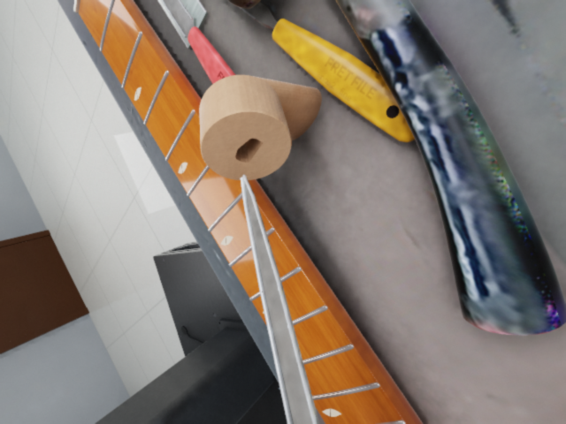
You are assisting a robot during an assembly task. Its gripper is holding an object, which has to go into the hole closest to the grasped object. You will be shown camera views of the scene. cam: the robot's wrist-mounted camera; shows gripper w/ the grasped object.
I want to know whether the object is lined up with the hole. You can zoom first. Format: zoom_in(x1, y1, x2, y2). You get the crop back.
zoom_in(200, 110, 370, 280)
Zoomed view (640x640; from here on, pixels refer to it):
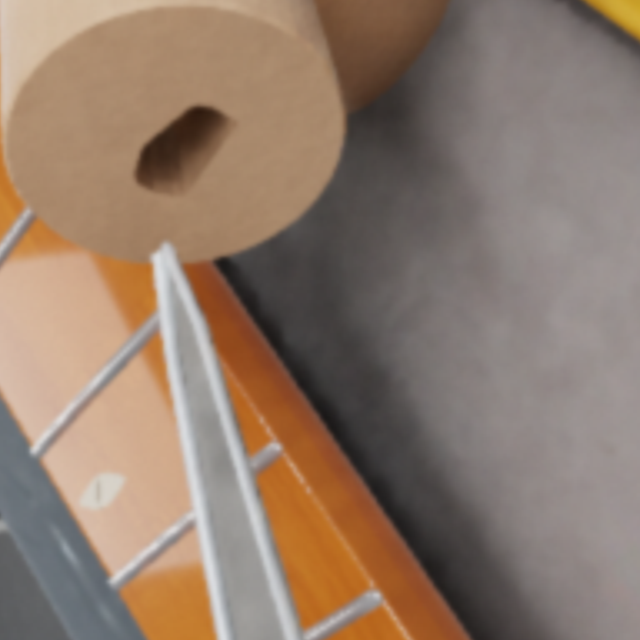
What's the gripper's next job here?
Tilt the object's tail end 4° left and 3° closer to the camera, pivoting on its leading end. Move the object 3.1 mm right and 4.8 mm closer to the camera. Then slide it straight in.
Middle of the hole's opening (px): (179, 150)
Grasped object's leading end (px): (162, 250)
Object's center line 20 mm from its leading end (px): (202, 420)
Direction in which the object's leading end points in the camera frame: [-0.25, -0.82, 0.52]
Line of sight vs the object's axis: 50°
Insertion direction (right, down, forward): [-0.18, -0.80, 0.57]
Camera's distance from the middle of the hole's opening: 11.3 cm
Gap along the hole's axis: 8.7 mm
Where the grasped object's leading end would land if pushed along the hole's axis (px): (153, 189)
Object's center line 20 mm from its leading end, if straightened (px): (185, 416)
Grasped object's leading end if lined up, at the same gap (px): (189, 212)
